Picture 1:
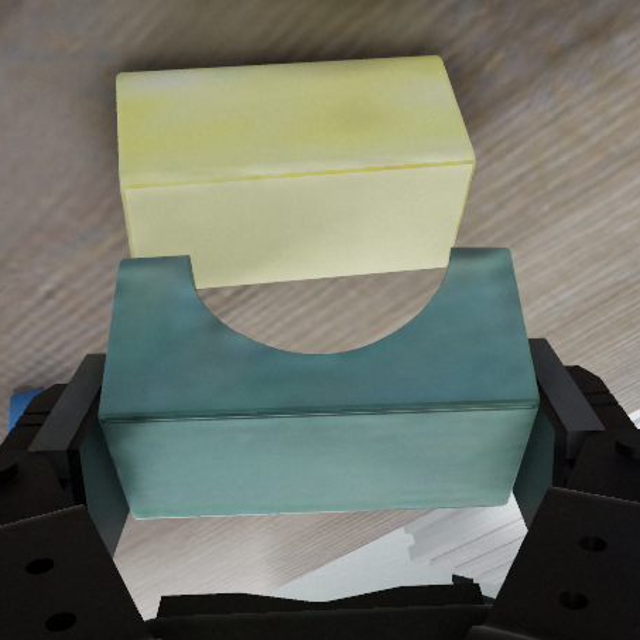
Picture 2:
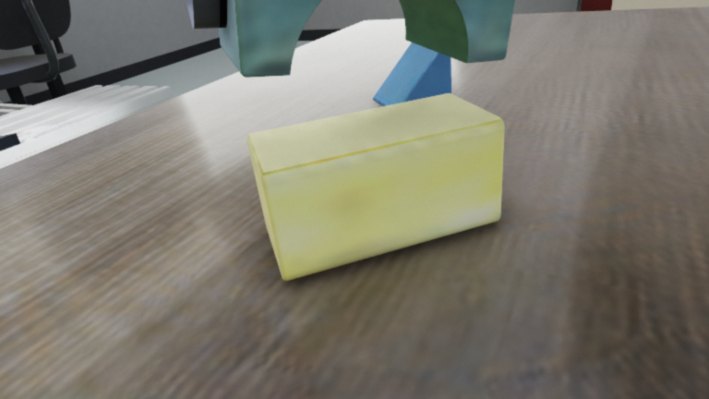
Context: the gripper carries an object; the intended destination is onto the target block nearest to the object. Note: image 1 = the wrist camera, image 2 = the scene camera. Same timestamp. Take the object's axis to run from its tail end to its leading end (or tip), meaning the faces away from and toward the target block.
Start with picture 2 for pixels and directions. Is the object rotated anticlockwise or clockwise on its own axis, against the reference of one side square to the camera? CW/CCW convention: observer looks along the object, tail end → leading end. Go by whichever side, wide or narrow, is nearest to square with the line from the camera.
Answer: Anticlockwise

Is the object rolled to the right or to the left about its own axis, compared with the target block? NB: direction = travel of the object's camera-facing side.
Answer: Right

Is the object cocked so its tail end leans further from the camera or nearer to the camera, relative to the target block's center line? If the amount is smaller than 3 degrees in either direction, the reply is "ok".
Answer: ok

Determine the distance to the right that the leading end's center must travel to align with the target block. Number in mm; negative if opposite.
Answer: +0.3

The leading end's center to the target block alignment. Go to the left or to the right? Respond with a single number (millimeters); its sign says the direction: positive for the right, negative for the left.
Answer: +0.3

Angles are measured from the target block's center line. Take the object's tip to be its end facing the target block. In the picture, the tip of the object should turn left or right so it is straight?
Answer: right
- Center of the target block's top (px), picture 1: (300, 233)
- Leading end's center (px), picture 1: (315, 312)
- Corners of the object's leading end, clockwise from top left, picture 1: (114, 255), (510, 244), (486, 359), (147, 370)
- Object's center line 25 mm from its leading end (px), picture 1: (319, 440)
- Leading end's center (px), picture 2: (361, 54)
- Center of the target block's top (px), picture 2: (369, 125)
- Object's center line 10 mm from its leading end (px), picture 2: (363, 8)
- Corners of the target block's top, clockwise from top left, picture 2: (242, 133), (449, 90), (508, 117), (259, 173)
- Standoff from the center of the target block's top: 17.5 mm
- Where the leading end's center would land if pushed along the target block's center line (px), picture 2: (368, 125)
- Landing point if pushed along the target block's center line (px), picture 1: (302, 233)
